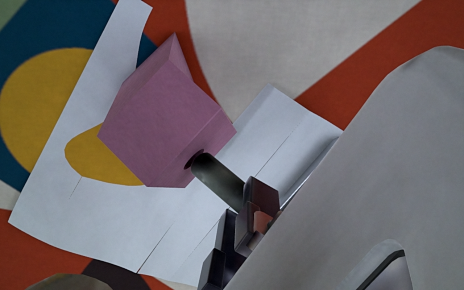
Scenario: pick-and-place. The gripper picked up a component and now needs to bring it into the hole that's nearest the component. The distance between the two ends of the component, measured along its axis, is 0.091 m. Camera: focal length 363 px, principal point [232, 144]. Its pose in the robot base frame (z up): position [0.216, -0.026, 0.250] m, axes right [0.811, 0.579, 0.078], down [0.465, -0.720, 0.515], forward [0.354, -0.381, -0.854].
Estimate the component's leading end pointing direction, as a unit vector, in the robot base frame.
[-0.80, -0.10, -0.60]
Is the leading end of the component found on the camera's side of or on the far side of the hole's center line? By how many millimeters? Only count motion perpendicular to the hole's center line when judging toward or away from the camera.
Can't tell exactly from this view: probably between 8.0 mm to the camera's side and 3.0 mm to the far side. A closer look or another angle would help.
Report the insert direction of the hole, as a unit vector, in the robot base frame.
[-0.84, 0.00, -0.55]
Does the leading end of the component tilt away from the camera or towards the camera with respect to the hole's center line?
Away
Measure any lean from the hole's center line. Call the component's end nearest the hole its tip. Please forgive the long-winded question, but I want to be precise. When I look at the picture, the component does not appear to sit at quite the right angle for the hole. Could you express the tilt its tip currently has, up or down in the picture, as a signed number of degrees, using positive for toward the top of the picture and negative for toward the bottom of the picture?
-3°
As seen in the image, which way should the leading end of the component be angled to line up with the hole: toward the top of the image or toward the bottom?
top
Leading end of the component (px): [195, 159]
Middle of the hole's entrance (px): [193, 159]
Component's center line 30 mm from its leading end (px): [235, 192]
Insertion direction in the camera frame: [-0.72, -0.67, 0.17]
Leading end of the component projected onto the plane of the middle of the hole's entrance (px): [194, 157]
